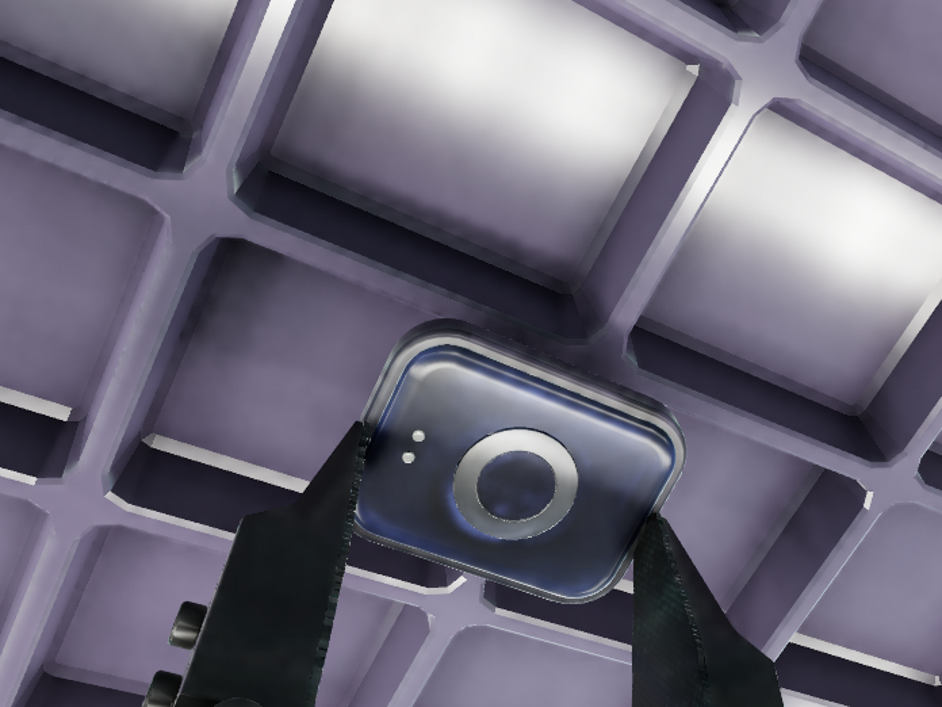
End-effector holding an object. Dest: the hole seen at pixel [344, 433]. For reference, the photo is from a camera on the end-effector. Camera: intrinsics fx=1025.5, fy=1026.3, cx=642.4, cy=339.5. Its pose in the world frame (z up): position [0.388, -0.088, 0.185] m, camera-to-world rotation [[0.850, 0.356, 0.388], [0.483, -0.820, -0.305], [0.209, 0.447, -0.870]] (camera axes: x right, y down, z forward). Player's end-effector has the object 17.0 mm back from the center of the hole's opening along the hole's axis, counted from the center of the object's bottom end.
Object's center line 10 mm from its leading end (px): (516, 484)
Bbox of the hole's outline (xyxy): [93, 222, 583, 600]
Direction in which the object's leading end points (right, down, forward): [-0.18, -0.35, 0.92]
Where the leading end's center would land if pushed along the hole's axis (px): (502, 405)

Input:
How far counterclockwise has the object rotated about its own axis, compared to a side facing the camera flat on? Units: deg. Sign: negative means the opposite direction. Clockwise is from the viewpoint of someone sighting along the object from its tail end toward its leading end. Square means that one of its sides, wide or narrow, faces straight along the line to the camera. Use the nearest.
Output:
-33

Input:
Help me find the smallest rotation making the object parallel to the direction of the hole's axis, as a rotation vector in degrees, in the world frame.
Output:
[5, 4, 0]

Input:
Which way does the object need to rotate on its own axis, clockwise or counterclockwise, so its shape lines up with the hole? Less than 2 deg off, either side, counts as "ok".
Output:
ok

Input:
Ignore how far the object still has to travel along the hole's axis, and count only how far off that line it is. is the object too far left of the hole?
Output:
no

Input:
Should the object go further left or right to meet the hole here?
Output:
left

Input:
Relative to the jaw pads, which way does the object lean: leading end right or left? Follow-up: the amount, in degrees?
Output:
0 deg

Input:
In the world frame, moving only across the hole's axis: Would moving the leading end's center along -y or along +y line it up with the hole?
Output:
-y

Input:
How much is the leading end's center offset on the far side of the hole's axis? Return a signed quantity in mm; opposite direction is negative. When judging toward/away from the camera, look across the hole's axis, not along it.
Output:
-4.0

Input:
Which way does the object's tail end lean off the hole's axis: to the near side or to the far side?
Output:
Near side

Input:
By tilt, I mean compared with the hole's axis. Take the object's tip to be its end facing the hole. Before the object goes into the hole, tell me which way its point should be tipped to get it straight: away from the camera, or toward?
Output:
Toward

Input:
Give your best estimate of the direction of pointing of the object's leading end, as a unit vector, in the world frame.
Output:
[0.07, -0.08, -0.99]
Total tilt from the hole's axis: 6 deg
